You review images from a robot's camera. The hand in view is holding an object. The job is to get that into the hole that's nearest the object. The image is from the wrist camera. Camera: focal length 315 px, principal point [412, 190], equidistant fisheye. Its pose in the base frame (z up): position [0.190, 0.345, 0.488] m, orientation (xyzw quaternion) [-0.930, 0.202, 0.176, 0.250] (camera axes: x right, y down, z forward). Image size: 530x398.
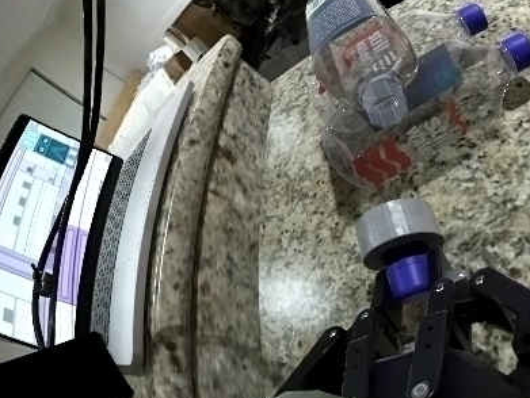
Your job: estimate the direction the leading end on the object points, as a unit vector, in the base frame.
[0.00, 1.00, 0.00]

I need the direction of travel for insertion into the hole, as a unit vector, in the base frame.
[0.00, 1.00, 0.00]

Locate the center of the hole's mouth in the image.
[404, 253]

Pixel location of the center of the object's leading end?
[409, 265]

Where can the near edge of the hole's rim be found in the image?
[401, 243]

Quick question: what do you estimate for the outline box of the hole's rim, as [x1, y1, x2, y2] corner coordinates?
[378, 240, 430, 265]

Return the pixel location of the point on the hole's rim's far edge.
[407, 262]

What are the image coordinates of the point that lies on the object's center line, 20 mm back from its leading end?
[419, 296]

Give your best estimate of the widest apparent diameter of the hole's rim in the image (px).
54 px

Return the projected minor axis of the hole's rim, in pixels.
20 px

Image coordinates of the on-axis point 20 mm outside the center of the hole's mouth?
[414, 284]

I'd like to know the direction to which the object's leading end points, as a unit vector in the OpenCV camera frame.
[-0.29, -0.79, 0.53]

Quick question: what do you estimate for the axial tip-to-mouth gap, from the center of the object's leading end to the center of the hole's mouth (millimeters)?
7.1 mm

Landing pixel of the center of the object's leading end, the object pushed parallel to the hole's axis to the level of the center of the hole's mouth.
[406, 255]

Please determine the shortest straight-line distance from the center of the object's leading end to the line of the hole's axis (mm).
3.1 mm
